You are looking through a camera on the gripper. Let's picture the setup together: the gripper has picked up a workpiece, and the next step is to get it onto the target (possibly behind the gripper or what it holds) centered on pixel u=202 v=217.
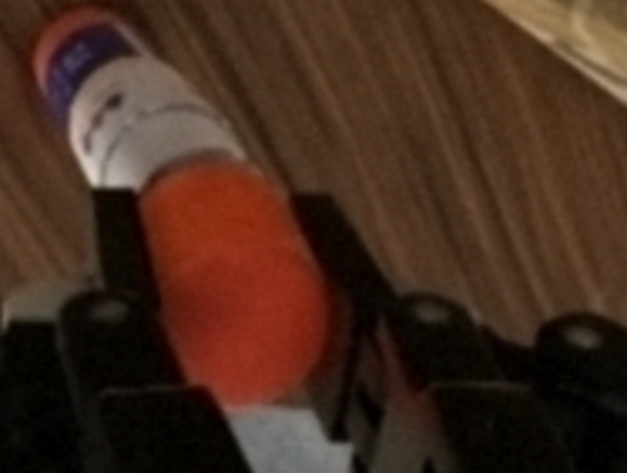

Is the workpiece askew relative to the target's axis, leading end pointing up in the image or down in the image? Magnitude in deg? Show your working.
Leading end at (208, 243)
20 mm back along its center line: (232, 311)
If it were straight, that would be at (248, 303)
The difference has a component of 7.7 px down in the image
At about 6.47 px/mm, that's 7.7 / 6.47 = 1.2 mm
Its rear end leans asin(1.2 / 20) = 3° that way, so its leading end points up in the image
Final answer: Up, 3°
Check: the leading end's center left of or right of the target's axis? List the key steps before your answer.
Leading end at (208, 243), target at (202, 217)
Gap along the axis ≈ 8.9 mm
Pushed straight on, it lands at (192, 221)
Its miss has a component of 9.9 px left
Scale that way ≈ 5.98 px/mm
Offset = 9.9 / 5.98 = 1.7 mm
Final answer: Left
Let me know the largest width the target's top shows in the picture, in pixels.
148 px
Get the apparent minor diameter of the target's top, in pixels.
129 px
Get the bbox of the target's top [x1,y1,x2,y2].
[130, 147, 271, 284]
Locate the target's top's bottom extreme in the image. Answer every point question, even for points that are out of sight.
(198, 284)
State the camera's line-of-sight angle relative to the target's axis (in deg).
28°
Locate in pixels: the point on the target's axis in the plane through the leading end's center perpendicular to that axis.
(218, 239)
